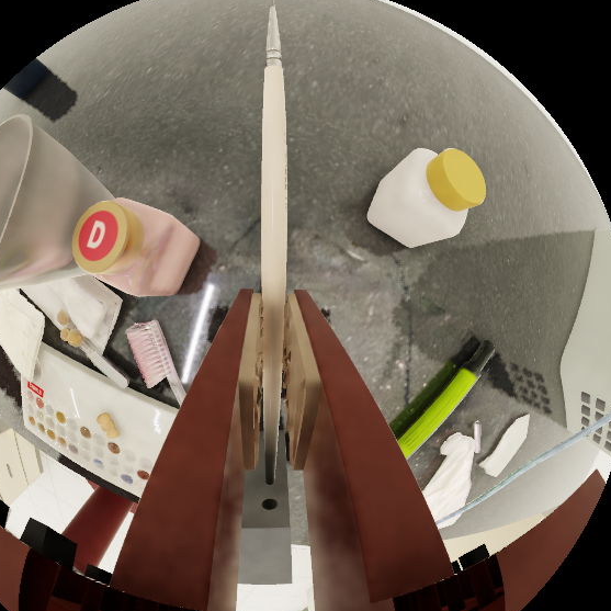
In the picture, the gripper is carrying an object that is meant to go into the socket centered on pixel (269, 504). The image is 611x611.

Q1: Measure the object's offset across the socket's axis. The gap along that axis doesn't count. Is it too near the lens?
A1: No
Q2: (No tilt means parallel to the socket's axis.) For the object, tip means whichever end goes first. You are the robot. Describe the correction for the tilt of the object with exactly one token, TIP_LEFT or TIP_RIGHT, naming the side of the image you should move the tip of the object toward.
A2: TIP_RIGHT
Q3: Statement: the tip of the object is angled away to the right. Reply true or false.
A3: false
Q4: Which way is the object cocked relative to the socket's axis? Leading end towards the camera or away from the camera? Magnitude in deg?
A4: 14 degrees away
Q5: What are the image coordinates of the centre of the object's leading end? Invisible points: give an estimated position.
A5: (269, 482)
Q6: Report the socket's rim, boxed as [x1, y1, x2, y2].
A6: [261, 498, 277, 509]
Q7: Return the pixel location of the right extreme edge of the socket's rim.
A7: (277, 503)
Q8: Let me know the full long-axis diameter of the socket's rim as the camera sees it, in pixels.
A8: 16
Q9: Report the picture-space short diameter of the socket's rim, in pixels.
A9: 11
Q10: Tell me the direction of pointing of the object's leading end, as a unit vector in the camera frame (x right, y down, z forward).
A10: [0.00, 0.91, 0.42]
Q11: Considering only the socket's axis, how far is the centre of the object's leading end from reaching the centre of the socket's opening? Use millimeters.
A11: 4.7 mm
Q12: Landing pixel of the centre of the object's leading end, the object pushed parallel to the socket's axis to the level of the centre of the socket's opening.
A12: (270, 490)
